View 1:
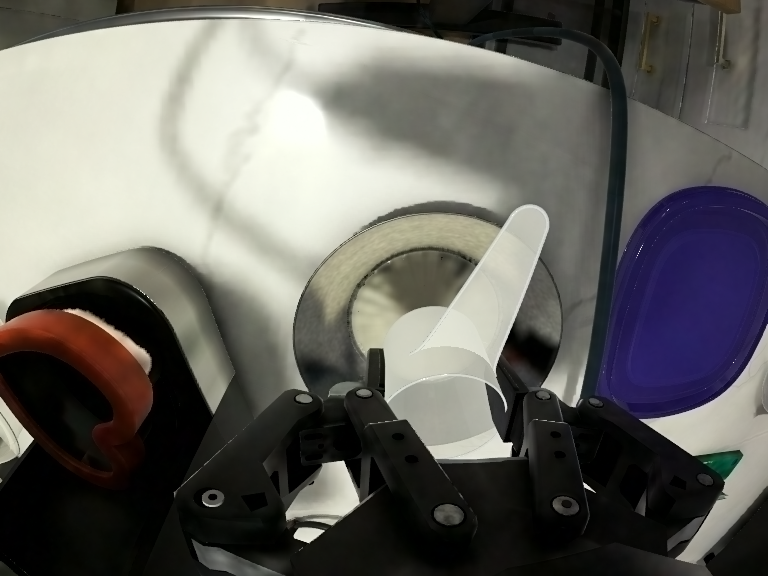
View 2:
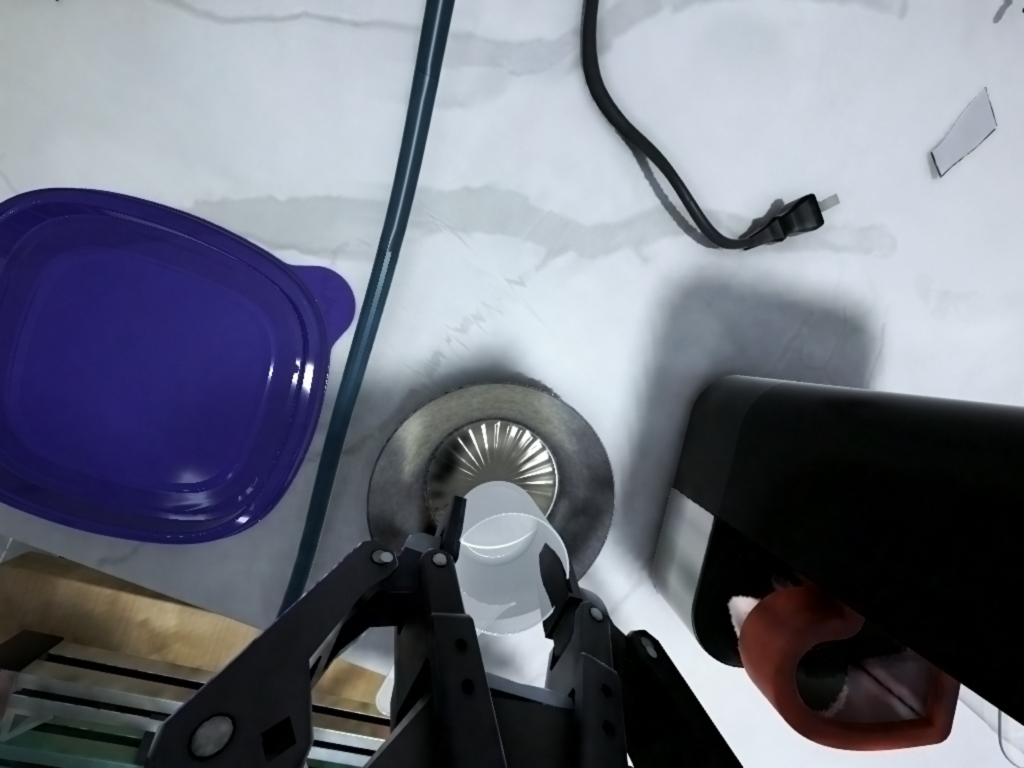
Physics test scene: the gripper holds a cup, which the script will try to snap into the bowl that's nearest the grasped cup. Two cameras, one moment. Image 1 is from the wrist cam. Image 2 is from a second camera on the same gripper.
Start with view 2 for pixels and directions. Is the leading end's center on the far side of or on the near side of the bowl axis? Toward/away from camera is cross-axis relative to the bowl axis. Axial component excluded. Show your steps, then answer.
View 2: leading end at (495, 521), bowl at (496, 505)
View 1: leading end at (430, 344), bowl at (432, 350)
Let g be the gap along the axis, d the offset away from view 2's camera, and s the offset to the right in view 2
s ≈ -1.6 mm
In view 2 it looks 7.4 mm out along the axis: 0.44 g + 0.9 d + 0.01 s = 7.4
In view 1 it looks -2.7 mm out along the axis: 0.56 g - 0.8 d + 0.22 s = -2.7
Solving: g = 4.5 mm, d = 6.1 mm
So: far side
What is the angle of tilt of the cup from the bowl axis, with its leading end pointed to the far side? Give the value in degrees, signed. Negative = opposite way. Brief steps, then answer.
If it were straight, the cup would be seen about 28° from end-on
It's seen about 24° from end-on
Its rear end leans 28 - 24 = 4° to the near side, so its leading end points to the far side
So: 4
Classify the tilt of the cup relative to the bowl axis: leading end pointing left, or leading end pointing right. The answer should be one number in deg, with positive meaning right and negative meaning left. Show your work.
Leading end at (495, 521)
30 mm back along its center line: (503, 550)
If it were straight, that would be at (501, 555)
The difference has a component of 3.0 px right
At about 2.31 px/mm, that's 3.0 / 2.31 = 1.3 mm
Its rear end leans asin(1.3 / 30) = 2° that way, so its leading end points left
So: -2
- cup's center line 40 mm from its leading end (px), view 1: (441, 407)
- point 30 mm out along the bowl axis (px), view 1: (440, 389)
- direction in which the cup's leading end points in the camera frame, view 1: [-0.01, -0.49, 0.87]
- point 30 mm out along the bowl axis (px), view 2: (501, 536)
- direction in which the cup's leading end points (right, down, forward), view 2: [-0.15, -0.03, 0.99]
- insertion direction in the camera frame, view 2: [-0.12, -0.11, 0.99]
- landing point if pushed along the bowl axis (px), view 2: (495, 516)
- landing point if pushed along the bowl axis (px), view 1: (429, 339)
